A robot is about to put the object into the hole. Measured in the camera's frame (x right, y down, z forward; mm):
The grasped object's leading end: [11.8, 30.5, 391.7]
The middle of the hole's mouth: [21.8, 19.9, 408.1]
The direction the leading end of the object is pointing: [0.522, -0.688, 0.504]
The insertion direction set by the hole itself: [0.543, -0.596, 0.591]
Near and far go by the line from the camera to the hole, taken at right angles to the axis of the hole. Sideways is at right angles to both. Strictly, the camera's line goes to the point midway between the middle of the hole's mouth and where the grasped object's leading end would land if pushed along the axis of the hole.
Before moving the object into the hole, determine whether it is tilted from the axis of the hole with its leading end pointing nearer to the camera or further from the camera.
Nearer
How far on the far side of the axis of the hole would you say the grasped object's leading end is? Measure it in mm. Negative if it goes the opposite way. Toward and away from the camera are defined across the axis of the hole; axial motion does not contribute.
-4.6
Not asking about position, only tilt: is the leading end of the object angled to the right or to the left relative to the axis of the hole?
Left
